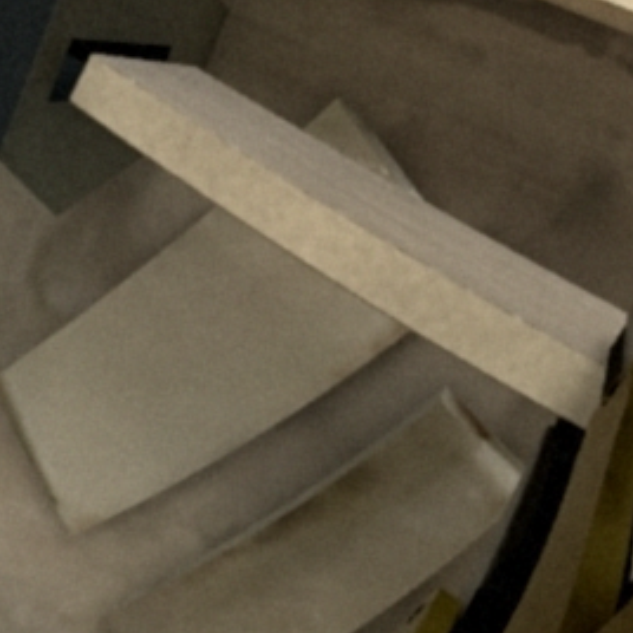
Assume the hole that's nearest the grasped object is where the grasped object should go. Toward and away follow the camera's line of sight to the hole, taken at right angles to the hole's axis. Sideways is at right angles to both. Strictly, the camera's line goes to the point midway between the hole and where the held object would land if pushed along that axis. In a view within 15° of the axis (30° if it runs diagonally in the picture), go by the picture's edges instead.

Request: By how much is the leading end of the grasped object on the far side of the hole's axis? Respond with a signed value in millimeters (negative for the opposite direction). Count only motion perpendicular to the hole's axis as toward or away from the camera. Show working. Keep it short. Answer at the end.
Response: Leading end at (137, 81), hole at (117, 71)
Gap along the axis ≈ 7.3 mm
Pushed straight in, it lands at (116, 71)
Its miss has a component of 0.3 px closer to the camera
Scale that way ≈ 1.52 px/mm
Offset = 0.3 / 1.52 = 0.2 mm
Answer: -0.2
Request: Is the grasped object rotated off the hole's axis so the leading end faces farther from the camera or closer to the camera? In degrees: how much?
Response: farther, 4°
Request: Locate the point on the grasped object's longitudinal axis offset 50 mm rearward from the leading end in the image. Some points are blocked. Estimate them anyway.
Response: (281, 174)
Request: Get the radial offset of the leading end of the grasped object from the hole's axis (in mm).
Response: 0.2 mm
